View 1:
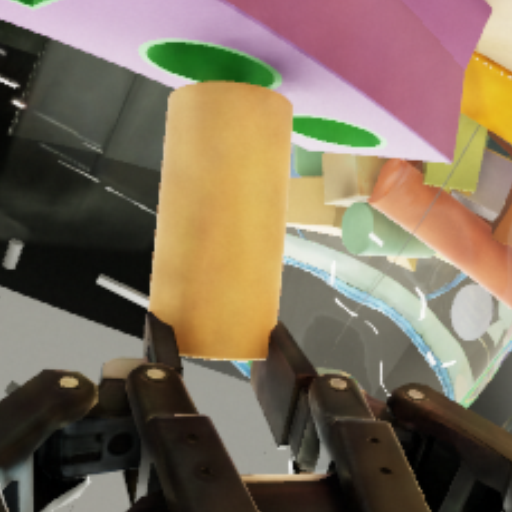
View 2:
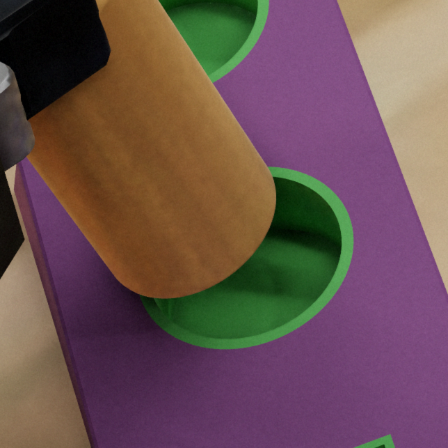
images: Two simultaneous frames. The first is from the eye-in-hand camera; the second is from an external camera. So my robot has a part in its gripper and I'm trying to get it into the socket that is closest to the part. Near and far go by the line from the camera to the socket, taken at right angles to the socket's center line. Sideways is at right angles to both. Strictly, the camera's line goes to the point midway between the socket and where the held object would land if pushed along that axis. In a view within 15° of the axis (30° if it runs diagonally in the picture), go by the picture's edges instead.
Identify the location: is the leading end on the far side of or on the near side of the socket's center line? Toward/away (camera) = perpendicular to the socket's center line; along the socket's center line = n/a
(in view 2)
far side
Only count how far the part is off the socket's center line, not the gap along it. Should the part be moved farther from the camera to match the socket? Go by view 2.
No
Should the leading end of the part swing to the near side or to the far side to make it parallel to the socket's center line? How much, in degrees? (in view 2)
3.9° to the far side
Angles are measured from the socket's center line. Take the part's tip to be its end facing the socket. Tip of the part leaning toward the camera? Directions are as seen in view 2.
Yes
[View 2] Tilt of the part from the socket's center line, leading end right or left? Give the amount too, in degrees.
8.0° right
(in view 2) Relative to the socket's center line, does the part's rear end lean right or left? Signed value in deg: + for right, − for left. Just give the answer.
-8.0
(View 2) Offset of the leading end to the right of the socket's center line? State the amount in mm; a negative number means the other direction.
-7.0
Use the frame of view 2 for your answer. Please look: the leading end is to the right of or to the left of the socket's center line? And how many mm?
7.0 mm left
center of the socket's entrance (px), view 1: (210, 67)
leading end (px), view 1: (231, 101)
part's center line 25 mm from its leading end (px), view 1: (225, 181)
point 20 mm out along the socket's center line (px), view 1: (196, 127)
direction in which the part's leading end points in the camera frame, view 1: [0.09, -1.00, 0.03]
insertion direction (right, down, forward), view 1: [0.22, -0.97, -0.05]
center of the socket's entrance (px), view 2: (244, 256)
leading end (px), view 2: (192, 222)
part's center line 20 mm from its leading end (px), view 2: (150, 163)
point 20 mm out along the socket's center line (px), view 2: (218, 196)
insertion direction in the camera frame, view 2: [0.23, 0.62, 0.75]
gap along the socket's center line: 9.8 mm
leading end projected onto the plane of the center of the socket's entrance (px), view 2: (205, 251)
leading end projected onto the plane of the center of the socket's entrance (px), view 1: (237, 71)
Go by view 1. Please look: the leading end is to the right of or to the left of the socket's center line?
right
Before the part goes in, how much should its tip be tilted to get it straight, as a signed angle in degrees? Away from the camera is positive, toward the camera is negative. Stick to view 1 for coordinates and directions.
-3.8°
